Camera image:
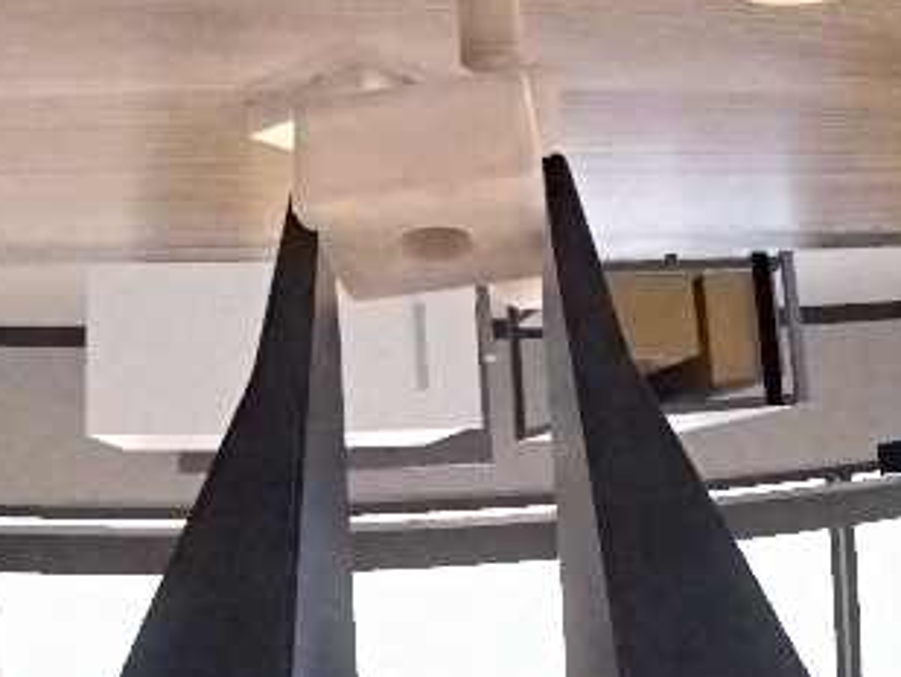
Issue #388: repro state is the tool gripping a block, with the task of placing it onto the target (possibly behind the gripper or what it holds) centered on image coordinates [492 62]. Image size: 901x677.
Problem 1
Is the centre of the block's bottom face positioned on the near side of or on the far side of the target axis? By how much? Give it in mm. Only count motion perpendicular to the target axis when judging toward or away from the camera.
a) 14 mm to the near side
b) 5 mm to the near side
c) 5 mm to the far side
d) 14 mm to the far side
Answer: c

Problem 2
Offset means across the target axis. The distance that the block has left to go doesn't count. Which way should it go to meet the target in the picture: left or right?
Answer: Right

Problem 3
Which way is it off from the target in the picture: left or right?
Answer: Left

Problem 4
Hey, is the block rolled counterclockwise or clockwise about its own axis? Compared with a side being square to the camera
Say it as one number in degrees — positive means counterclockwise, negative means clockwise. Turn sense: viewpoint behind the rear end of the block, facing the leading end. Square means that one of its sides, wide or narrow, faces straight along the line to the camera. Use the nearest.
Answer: 10

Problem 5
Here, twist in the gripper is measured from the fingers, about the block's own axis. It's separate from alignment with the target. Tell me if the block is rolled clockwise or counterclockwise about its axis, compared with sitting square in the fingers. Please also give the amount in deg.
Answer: counterclockwise, 9°

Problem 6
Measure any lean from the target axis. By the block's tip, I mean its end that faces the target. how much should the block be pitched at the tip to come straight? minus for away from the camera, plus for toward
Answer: +14°

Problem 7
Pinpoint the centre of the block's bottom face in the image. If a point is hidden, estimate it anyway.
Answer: (428, 143)

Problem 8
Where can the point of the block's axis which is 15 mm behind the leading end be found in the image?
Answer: (434, 241)

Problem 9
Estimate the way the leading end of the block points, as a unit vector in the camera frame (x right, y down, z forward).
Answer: [-0.04, -0.87, 0.50]

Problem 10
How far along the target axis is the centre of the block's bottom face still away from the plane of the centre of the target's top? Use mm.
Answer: 9 mm

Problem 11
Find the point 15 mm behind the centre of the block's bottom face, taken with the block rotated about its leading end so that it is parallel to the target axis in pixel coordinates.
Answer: (434, 251)

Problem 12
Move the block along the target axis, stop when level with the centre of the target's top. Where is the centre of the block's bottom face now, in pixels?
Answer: (424, 79)
